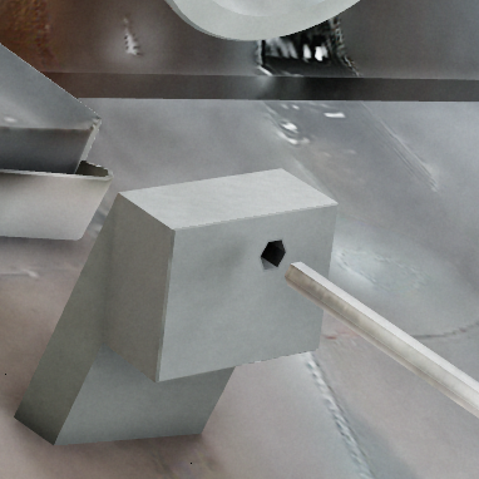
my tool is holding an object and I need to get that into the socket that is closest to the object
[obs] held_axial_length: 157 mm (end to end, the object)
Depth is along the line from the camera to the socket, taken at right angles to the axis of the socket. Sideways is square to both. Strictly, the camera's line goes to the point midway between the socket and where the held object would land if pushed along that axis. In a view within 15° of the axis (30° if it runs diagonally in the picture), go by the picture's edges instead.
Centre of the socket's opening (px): [272, 254]
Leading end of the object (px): [294, 273]
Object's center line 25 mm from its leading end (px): [363, 321]
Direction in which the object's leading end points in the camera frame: [-0.58, -0.36, 0.73]
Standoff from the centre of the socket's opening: 13.5 mm
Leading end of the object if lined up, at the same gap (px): [308, 278]
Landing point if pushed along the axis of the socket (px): [258, 249]
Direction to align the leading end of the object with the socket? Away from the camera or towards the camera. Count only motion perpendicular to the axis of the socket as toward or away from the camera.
Away
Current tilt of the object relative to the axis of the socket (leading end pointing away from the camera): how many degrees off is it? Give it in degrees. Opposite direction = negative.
-1.7
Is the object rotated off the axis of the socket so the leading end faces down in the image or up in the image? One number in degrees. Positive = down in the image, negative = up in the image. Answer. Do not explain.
-0.7
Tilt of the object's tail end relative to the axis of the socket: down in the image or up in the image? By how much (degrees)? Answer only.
0.7 degrees down
